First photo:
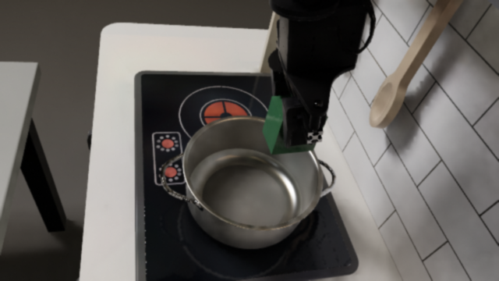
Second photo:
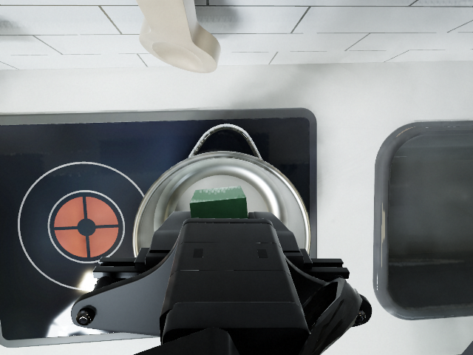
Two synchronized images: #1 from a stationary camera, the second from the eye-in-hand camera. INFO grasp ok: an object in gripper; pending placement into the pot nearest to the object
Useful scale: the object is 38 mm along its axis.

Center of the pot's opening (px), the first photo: (254, 165)
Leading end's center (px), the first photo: (287, 140)
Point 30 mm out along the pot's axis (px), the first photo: (262, 142)
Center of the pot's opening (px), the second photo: (223, 241)
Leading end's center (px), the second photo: (220, 218)
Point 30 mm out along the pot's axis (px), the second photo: (225, 256)
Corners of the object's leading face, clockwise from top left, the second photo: (195, 189), (240, 185), (245, 246), (201, 250)
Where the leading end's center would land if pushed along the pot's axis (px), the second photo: (219, 208)
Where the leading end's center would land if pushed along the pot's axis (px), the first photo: (278, 162)
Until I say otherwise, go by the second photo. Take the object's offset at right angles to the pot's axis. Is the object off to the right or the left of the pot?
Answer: It's off to the left.
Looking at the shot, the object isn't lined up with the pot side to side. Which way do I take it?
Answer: Right
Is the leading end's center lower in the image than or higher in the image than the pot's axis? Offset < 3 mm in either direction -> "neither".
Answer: Higher
